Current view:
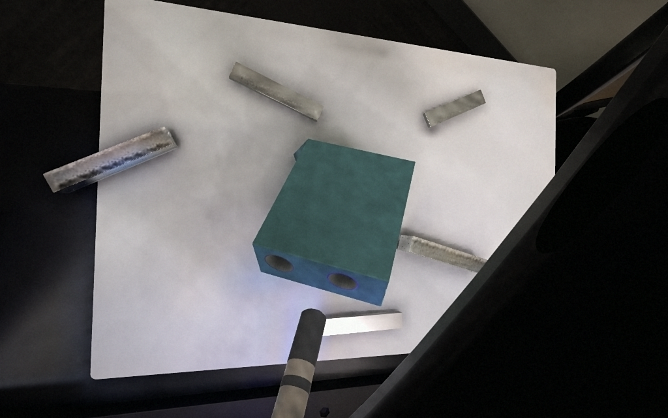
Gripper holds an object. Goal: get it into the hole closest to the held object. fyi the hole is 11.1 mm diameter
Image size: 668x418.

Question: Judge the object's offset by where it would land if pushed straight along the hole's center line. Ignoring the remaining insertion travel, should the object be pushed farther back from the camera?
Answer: No.
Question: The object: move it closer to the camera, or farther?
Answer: Closer
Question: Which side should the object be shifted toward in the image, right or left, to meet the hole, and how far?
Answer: Right, 6.0 mm
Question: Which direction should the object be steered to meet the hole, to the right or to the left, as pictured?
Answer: It should be steered to the right.
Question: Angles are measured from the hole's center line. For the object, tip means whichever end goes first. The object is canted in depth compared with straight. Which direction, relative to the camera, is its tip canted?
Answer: Away from the camera
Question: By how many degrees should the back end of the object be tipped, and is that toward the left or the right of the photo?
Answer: 4°, toward the left.
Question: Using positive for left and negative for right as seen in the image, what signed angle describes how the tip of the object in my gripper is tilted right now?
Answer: 4°
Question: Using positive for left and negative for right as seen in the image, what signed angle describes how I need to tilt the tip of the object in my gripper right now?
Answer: -4°
